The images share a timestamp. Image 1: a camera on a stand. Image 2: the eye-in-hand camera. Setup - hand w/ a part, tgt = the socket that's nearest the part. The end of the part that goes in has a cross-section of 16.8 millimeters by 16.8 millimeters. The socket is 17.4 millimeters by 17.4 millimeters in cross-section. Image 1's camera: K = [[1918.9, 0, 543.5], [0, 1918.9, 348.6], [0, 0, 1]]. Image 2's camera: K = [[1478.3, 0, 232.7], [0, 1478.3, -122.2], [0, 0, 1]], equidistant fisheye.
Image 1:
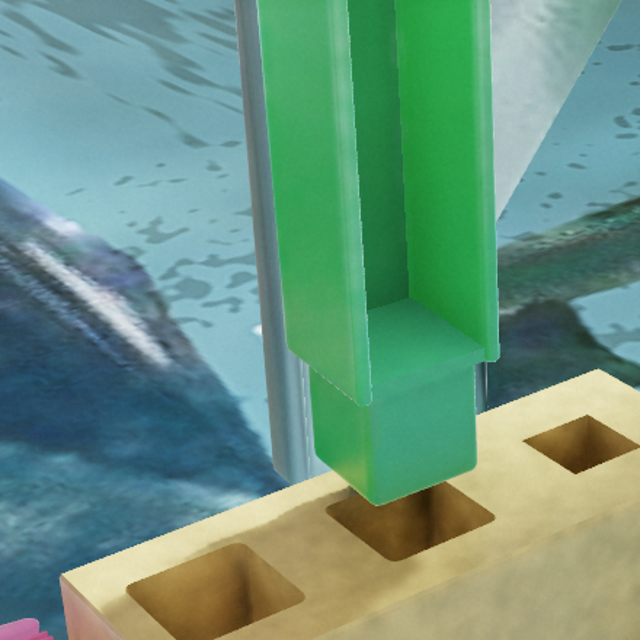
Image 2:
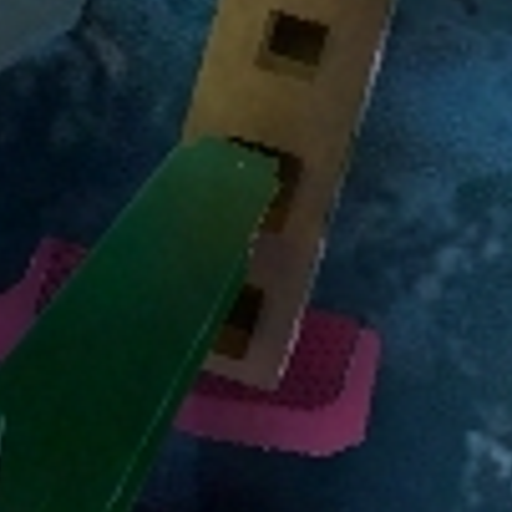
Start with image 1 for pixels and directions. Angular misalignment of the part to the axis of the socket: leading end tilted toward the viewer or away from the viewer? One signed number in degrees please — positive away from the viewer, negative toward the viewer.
1
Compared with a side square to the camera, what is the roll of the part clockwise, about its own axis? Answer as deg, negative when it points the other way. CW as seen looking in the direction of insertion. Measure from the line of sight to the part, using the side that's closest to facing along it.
-30
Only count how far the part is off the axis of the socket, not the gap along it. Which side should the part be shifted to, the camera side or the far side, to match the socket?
The camera side, 3.9 mm.
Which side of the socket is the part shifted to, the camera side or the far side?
The far side, 3.9 mm.
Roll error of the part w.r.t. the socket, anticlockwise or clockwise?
Clockwise
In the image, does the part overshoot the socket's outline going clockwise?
Yes.
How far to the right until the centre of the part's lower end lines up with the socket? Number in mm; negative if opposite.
1.5
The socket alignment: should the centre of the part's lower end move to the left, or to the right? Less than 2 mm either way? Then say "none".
none
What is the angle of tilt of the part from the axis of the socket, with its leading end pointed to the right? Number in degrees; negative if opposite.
0
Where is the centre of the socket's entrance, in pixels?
[409, 513]
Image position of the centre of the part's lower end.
[396, 464]
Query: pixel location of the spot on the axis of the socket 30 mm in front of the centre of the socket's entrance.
[399, 313]
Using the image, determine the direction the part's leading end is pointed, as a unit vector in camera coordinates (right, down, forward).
[0.01, 0.88, 0.48]
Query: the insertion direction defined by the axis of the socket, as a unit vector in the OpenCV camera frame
[0.01, 0.89, 0.46]
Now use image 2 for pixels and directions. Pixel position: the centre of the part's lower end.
[228, 182]
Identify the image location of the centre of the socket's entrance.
[252, 184]
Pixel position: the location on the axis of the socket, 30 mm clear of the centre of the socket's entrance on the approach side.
[222, 230]
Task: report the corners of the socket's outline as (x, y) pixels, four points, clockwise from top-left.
[222, 132], [305, 158], [282, 236], [201, 210]
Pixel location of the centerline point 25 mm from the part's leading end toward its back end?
[203, 222]
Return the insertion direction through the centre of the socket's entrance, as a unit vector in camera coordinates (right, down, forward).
[0.20, -0.08, 0.98]
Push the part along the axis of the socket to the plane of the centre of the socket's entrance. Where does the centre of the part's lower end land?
[234, 174]
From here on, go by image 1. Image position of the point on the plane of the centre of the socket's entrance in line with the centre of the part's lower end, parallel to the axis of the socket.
[398, 499]
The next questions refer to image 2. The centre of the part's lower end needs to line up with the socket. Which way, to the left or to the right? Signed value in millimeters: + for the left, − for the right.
-3.7
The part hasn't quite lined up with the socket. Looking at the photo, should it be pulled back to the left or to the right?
It should be pulled back to the right.
